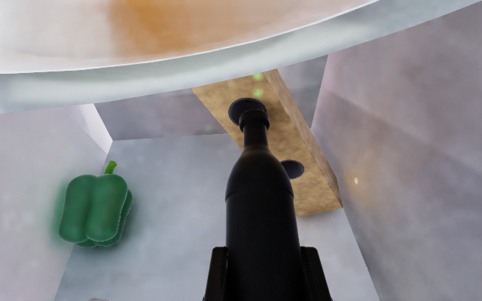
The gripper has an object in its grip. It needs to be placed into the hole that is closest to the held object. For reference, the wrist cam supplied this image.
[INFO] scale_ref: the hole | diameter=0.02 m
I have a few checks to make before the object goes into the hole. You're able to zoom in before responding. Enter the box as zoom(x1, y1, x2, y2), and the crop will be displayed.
zoom(170, 50, 340, 220)
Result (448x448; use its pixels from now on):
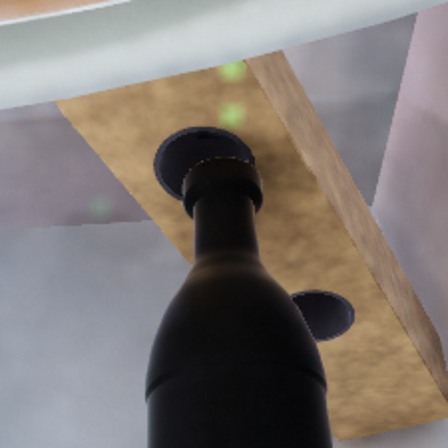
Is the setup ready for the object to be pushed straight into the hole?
No. Tilt the object's tail end 5° left and 9° towards the camera, pivoting on its leading end. Shift the object 4 mm left and 1 mm away from the camera. Then push it straight in.
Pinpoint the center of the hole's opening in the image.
[204, 168]
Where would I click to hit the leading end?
[221, 181]
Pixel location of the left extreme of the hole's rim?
[159, 165]
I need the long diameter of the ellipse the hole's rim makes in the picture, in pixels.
90
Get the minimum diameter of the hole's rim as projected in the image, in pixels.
70
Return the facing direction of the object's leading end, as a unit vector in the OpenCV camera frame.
[-0.02, -0.83, 0.56]
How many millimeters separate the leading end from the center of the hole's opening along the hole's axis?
5 mm
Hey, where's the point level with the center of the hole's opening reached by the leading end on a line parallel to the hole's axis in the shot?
[222, 165]
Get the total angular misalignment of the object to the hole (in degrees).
11
